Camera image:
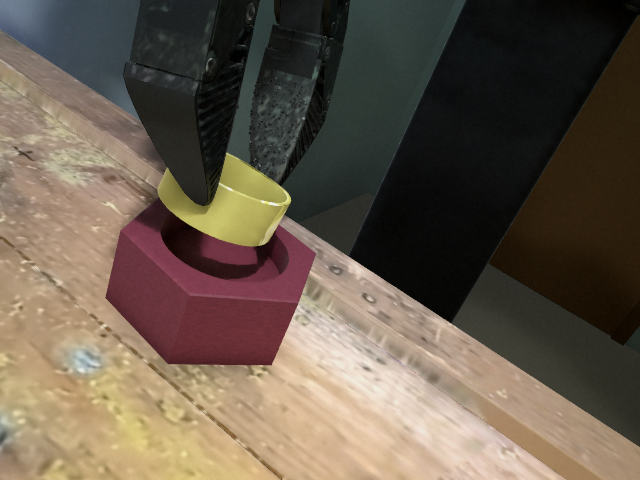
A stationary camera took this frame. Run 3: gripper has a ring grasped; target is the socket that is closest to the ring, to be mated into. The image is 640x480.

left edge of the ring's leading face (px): (158, 185)
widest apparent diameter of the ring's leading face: 123 px
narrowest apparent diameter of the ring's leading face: 43 px
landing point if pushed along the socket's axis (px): (209, 233)

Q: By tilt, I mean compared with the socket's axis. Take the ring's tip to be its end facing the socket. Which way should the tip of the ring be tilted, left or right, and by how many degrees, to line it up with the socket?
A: Right, 9 degrees

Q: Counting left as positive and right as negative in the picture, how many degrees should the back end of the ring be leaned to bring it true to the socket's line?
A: 9°
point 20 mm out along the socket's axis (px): (240, 202)

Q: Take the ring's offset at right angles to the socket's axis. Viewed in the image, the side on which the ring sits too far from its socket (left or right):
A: Left

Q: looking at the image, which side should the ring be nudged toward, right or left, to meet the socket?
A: right
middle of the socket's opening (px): (227, 241)

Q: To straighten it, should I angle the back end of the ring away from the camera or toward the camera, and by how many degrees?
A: Toward the camera, 8 degrees

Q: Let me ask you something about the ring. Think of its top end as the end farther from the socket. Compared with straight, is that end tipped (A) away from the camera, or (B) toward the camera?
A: A
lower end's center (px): (215, 213)
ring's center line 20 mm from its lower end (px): (236, 173)
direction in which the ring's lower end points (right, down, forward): [-0.49, 0.82, 0.30]
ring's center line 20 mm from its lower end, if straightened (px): (228, 172)
